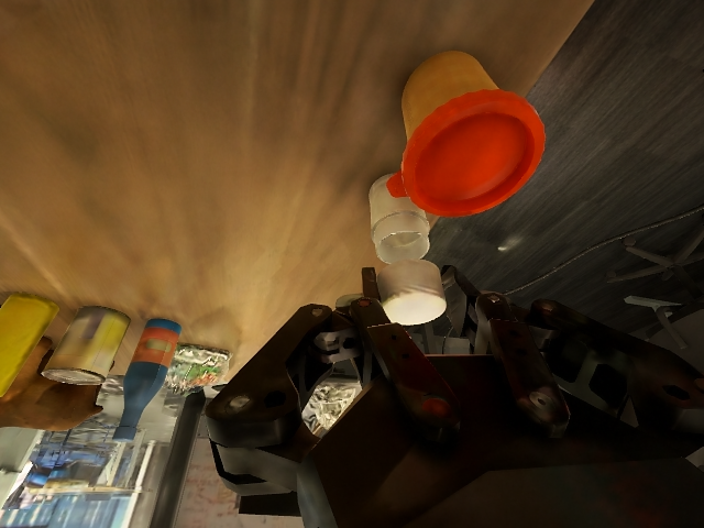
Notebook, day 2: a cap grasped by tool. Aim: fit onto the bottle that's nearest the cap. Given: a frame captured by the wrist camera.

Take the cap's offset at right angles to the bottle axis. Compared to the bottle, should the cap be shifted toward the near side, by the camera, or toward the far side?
Toward the near side, 3 mm.
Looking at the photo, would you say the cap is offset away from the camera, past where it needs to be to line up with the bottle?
Yes
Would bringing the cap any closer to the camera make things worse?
No
